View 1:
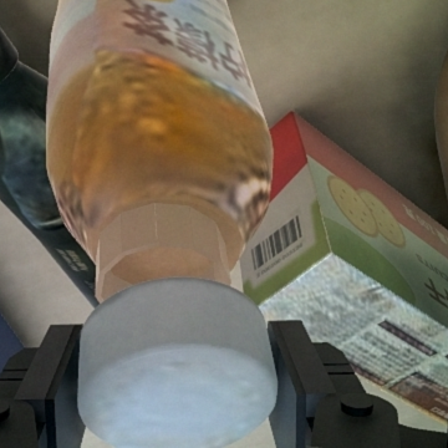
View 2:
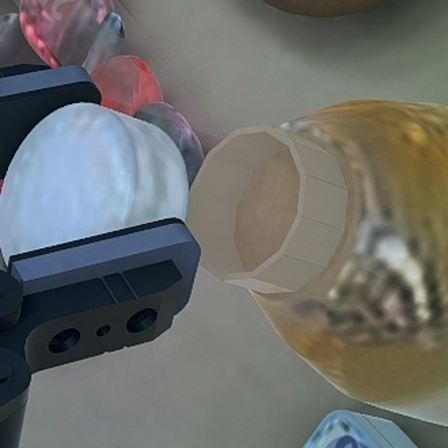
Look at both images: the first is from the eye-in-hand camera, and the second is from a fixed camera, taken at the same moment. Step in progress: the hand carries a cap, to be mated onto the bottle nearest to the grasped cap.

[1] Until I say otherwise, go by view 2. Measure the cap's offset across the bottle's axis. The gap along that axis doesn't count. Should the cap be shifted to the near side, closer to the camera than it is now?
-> Yes

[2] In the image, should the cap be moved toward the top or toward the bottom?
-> Top

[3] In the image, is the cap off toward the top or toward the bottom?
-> Bottom

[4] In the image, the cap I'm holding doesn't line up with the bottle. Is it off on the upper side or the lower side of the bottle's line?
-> lower
